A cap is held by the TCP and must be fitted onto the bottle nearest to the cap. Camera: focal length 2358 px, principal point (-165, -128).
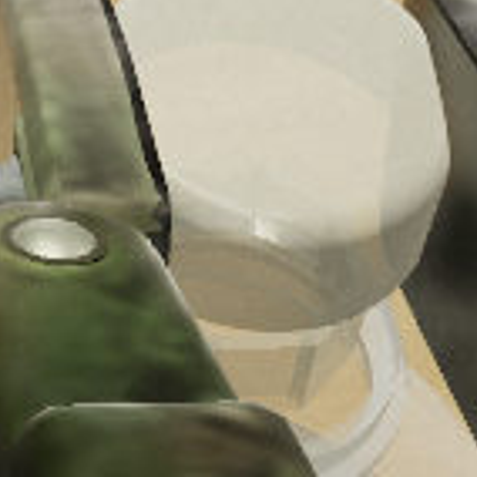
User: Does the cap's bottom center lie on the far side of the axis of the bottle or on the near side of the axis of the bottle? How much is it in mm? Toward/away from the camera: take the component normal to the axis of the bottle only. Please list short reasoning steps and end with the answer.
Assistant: Bottom at (251, 180), bottle at (239, 249)
Gap along the axis ≈ 13.9 mm
Pushed straight on, it lands at (225, 305)
Its miss has a component of 57.7 px to the near side
Scale that way ≈ 10.1 px/mm
Offset = 57.7 / 10.1 = 5.7 mm
Answer: Near side, 5.7 mm
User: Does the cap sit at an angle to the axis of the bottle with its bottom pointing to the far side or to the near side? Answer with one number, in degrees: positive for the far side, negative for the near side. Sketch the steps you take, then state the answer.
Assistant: If it were straight, the cap would be seen about 43° from end-on
It's seen about 38° from end-on
Its rear end leans 43 - 38 = 5° to the near side, so its bottom points to the far side
Answer: 5
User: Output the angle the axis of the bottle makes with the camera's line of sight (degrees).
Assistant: 42°
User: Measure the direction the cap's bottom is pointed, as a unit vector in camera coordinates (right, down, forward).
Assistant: [-0.02, 0.70, 0.72]
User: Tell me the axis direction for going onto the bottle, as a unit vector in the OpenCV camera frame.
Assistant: [-0.02, 0.76, 0.65]
